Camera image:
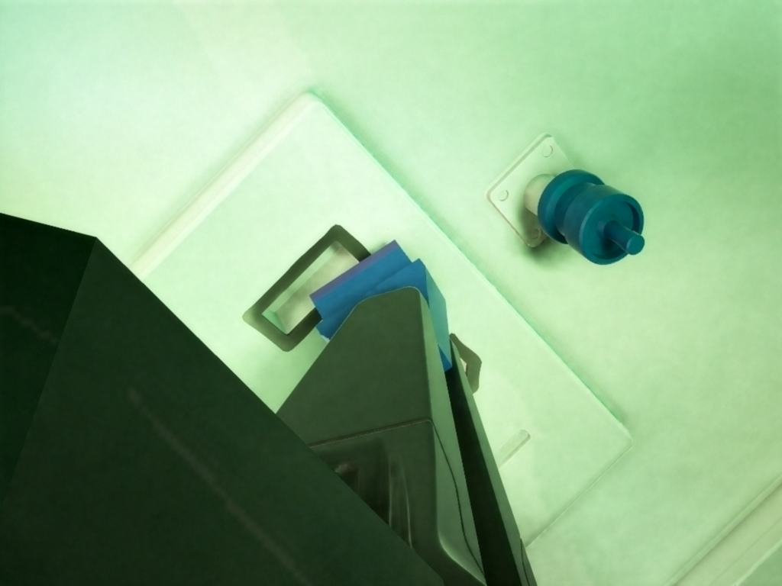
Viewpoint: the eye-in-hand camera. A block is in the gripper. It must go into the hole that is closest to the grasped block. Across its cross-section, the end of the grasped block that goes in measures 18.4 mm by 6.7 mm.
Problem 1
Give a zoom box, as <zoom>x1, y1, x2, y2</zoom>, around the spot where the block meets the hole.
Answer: <zoom>190, 100, 460, 370</zoom>
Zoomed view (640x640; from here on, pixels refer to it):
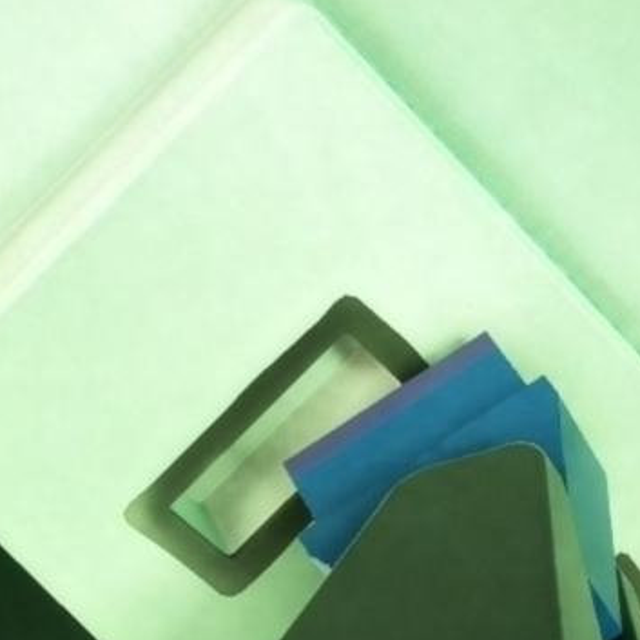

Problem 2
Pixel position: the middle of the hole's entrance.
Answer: [288, 448]

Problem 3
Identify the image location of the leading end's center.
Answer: [402, 423]

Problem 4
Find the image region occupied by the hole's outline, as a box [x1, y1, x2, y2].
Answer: [165, 329, 408, 563]

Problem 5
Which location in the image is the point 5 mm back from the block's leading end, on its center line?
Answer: [425, 460]

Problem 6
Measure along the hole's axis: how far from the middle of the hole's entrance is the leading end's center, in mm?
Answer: 3.6 mm

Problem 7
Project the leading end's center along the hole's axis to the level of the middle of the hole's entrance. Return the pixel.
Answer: [388, 405]

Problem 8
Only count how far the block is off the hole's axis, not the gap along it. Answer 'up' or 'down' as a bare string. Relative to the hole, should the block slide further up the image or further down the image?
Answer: down

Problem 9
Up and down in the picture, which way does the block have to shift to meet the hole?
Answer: Down

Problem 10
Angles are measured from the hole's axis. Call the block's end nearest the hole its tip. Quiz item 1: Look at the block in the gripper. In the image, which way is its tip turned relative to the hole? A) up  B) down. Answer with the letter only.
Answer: A

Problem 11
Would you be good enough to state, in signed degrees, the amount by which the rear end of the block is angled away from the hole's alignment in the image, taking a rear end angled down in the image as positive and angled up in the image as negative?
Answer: +11°

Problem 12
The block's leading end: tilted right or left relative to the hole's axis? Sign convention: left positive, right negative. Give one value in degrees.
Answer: 1

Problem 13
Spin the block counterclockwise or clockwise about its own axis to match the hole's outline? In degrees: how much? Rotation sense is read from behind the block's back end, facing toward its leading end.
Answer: Counterclockwise, 10 deg

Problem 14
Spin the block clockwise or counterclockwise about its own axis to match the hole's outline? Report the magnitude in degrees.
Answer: Counterclockwise, 10 deg

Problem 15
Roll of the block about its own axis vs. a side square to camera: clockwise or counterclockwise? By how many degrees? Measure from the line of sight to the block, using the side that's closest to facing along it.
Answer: Counterclockwise, 3 deg

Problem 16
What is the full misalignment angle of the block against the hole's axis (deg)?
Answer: 11 deg
